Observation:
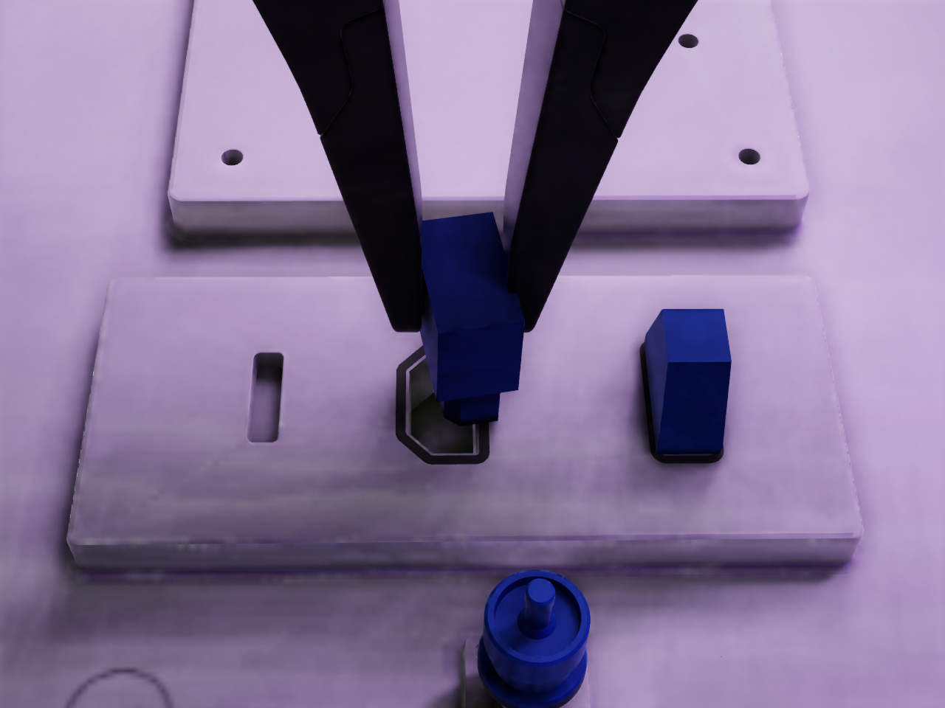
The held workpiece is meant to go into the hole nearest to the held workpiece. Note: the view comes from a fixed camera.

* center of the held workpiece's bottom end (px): (461, 381)
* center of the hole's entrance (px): (441, 400)
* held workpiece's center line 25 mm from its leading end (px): (466, 275)
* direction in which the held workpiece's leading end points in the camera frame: [-0.03, 0.62, 0.78]
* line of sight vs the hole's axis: 34 degrees
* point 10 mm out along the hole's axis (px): (441, 363)
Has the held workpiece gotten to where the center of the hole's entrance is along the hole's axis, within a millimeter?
yes
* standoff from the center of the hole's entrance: 0.07 cm
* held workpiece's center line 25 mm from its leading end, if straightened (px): (463, 281)
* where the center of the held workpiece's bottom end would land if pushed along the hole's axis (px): (461, 384)
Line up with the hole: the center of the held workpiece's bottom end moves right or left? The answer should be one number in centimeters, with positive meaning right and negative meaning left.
-0.30
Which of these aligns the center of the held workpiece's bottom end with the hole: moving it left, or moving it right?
left
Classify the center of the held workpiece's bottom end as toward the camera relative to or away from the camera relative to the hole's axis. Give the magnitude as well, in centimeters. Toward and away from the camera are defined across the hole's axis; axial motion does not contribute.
away, 0.30 cm
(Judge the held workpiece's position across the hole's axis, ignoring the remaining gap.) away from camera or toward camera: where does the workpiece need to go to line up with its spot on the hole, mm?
toward camera, 3.0 mm
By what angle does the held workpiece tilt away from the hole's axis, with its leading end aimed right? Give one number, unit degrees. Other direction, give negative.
-1
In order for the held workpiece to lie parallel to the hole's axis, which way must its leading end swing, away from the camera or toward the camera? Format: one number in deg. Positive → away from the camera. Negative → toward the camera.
3
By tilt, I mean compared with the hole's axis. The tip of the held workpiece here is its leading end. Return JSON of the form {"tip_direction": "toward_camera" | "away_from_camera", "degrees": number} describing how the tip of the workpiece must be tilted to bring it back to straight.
{"tip_direction": "away_from_camera", "degrees": 3}
